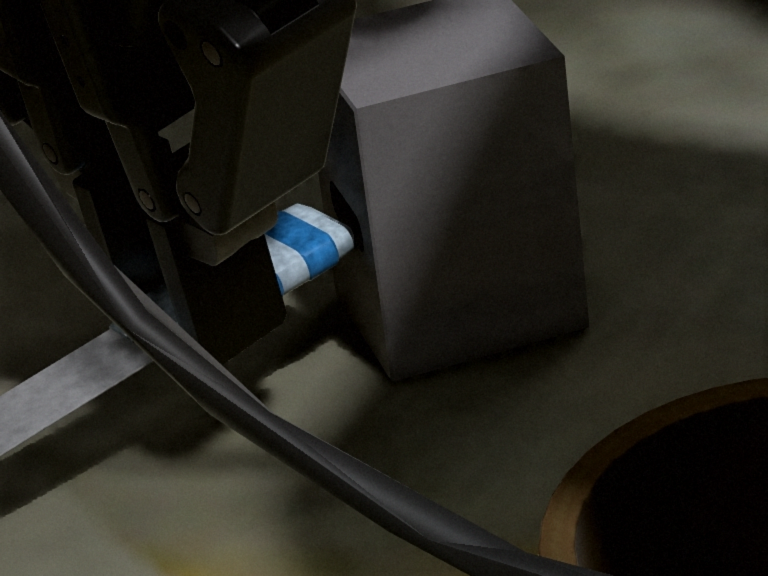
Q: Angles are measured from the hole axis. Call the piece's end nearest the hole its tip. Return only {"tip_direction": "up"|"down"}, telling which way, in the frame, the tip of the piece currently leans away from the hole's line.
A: {"tip_direction": "up"}
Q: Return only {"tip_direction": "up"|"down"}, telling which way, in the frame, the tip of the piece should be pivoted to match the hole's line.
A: {"tip_direction": "down"}
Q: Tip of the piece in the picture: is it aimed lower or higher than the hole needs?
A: higher
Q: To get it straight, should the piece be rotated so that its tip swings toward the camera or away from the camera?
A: Toward the camera
